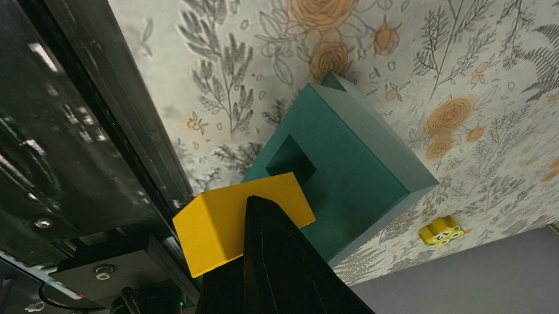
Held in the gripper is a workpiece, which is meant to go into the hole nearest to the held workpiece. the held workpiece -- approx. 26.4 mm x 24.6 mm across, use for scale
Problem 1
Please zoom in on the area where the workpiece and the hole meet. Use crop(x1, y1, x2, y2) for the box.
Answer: crop(100, 44, 370, 314)
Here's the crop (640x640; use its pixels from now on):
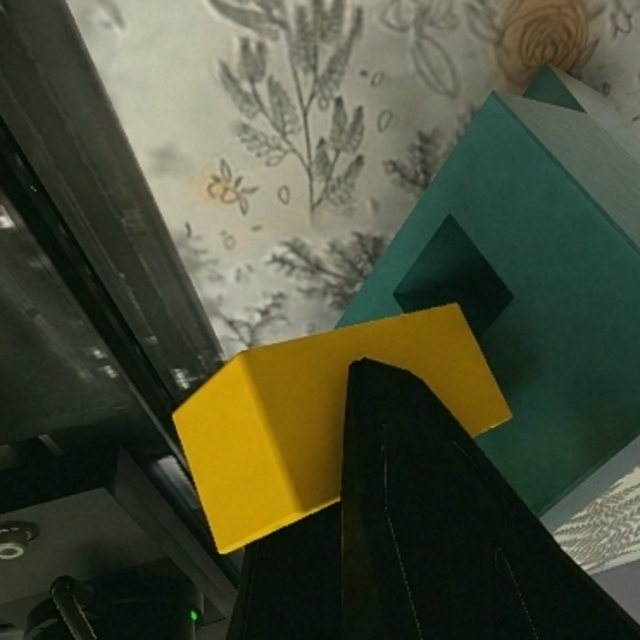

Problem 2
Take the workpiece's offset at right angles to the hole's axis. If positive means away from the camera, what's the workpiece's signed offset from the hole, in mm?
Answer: -6.1 mm

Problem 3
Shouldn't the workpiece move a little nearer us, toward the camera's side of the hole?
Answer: No

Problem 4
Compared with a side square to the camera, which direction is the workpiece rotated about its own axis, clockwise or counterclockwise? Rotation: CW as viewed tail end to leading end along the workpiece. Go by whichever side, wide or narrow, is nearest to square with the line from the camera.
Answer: counterclockwise

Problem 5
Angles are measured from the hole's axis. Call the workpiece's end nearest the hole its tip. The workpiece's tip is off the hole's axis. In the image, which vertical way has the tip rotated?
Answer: Up

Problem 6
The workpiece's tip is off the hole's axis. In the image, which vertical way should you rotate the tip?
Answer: Down

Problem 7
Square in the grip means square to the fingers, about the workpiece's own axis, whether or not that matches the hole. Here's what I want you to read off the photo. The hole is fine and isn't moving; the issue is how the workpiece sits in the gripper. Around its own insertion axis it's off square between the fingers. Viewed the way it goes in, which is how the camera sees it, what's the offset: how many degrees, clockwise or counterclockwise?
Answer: 2.8 degrees clockwise

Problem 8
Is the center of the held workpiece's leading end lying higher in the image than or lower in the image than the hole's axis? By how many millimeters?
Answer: 18.5 mm lower

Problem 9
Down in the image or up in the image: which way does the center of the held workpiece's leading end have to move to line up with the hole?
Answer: up

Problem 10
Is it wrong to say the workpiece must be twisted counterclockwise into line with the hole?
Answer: No

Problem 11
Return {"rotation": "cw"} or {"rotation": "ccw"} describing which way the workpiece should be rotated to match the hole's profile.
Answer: {"rotation": "ccw"}

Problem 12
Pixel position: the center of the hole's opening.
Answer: (447, 295)

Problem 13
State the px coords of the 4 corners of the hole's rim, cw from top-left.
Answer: (449, 212), (514, 297), (446, 377), (391, 293)

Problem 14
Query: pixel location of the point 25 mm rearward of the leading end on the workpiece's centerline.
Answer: (352, 414)

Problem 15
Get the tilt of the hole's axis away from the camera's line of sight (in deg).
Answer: 42.8

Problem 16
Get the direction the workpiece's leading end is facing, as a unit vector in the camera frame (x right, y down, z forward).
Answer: [0.67, -0.10, 0.73]

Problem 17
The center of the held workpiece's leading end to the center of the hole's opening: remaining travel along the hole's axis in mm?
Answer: 11.9 mm

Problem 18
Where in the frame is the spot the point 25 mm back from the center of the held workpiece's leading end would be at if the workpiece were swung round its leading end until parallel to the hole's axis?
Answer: (349, 404)

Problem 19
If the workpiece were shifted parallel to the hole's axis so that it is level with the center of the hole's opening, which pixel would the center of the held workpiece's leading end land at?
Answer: (481, 374)
